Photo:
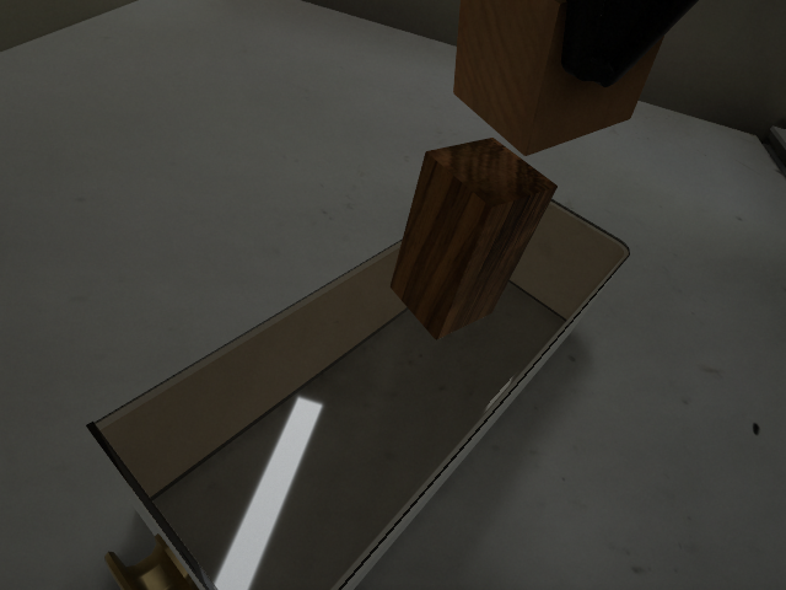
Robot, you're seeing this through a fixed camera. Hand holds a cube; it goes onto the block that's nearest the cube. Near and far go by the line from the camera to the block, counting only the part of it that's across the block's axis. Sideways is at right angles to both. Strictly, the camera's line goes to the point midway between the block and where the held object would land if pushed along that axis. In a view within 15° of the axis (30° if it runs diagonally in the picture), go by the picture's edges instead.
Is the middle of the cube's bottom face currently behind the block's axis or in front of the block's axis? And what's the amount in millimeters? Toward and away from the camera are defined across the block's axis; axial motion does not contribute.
in front, 13 mm
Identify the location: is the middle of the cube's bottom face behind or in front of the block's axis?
in front
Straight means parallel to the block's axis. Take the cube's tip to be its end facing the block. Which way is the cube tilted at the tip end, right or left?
Right
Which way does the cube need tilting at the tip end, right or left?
Left
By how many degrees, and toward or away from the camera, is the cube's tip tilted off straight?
10 degrees, away from the camera.
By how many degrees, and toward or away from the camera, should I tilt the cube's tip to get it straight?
10 degrees, toward the camera.
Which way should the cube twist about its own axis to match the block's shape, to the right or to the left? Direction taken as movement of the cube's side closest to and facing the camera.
right
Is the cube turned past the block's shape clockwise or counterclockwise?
clockwise
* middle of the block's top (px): (492, 168)
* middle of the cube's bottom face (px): (538, 106)
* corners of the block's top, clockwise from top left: (424, 150), (493, 136), (559, 186), (491, 207)
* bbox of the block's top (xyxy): [424, 136, 559, 207]
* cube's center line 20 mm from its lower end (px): (559, 14)
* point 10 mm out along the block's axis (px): (504, 137)
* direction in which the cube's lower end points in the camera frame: [0.03, 0.61, 0.79]
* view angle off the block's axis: 62 degrees
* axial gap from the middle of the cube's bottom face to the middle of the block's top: 26 mm
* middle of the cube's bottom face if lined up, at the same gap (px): (525, 82)
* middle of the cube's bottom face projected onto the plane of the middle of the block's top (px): (500, 195)
